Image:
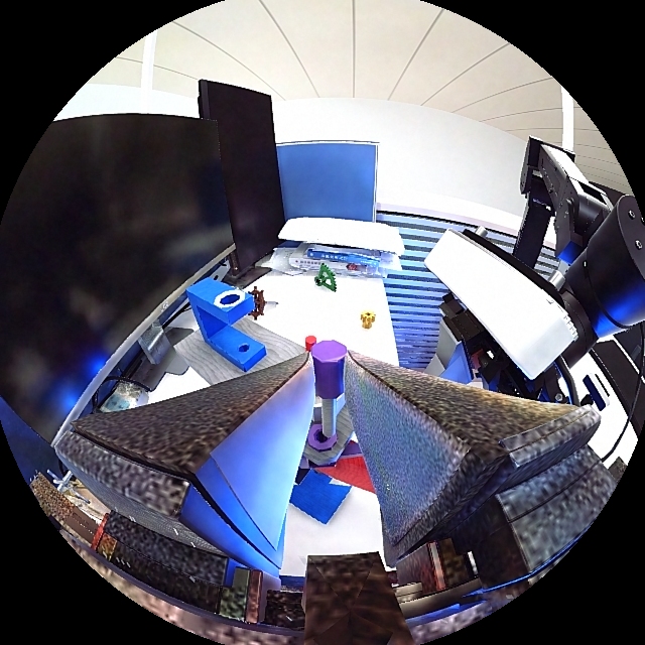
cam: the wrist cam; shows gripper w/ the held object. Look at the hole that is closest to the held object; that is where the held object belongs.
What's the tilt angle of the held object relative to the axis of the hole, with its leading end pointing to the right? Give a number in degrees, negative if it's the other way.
0
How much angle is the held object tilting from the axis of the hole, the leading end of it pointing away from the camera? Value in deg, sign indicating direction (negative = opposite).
-5
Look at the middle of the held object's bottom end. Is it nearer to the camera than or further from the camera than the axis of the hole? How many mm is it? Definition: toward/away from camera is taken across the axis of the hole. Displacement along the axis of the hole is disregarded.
nearer, 4 mm
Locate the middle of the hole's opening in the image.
(322, 435)
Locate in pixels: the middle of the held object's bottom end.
(328, 434)
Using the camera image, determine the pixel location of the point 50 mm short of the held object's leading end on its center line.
(329, 374)
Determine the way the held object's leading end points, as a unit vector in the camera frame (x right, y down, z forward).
[0.02, 0.84, 0.54]
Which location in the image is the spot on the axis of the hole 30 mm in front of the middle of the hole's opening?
(321, 411)
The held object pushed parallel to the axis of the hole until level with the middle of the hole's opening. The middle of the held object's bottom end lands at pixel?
(328, 441)
